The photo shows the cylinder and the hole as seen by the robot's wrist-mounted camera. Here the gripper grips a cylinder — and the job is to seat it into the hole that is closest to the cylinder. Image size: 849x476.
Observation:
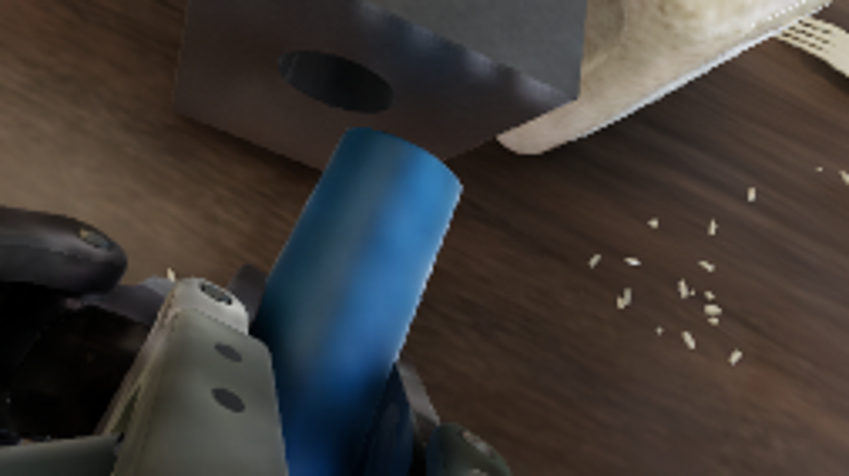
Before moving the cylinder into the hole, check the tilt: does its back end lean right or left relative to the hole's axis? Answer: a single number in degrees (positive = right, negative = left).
-10

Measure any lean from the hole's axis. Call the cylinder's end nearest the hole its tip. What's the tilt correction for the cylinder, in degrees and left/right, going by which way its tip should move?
10° left

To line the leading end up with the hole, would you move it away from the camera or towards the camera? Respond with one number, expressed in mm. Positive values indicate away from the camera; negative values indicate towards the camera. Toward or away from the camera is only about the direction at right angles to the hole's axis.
3.5

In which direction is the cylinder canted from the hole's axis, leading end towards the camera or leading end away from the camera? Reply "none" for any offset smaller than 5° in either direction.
none

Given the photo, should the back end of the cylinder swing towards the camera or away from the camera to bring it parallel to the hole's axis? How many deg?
1° towards

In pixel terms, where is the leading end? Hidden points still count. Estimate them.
(401, 160)

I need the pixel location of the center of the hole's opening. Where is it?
(335, 83)

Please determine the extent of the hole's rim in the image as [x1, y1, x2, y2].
[277, 50, 395, 112]

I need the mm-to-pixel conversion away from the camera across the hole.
1.6

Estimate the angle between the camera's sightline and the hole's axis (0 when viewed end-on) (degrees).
67

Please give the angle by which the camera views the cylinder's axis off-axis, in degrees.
72

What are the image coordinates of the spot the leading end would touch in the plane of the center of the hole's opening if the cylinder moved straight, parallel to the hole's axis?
(416, 104)
